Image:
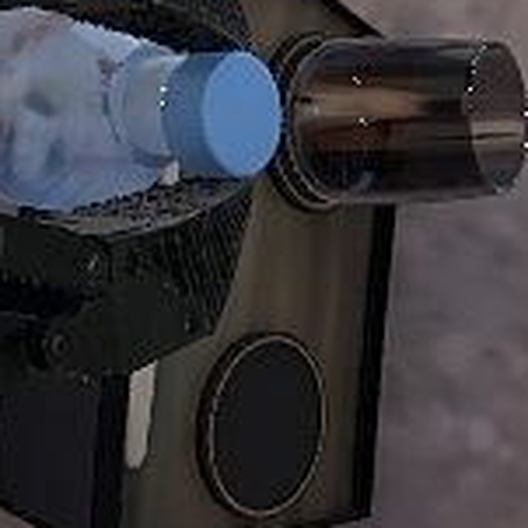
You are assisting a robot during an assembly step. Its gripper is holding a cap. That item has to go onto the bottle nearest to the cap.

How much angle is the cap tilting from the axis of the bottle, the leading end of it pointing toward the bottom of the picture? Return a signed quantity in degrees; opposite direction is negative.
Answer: 0
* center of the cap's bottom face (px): (203, 115)
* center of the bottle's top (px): (184, 105)
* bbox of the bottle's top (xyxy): [148, 54, 217, 155]
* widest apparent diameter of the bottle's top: 101 px
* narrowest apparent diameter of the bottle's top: 69 px
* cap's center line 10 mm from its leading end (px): (233, 114)
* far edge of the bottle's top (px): (217, 105)
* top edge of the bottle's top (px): (183, 54)
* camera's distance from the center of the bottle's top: 21.0 cm
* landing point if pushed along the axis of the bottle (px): (185, 115)
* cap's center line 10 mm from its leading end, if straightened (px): (233, 114)
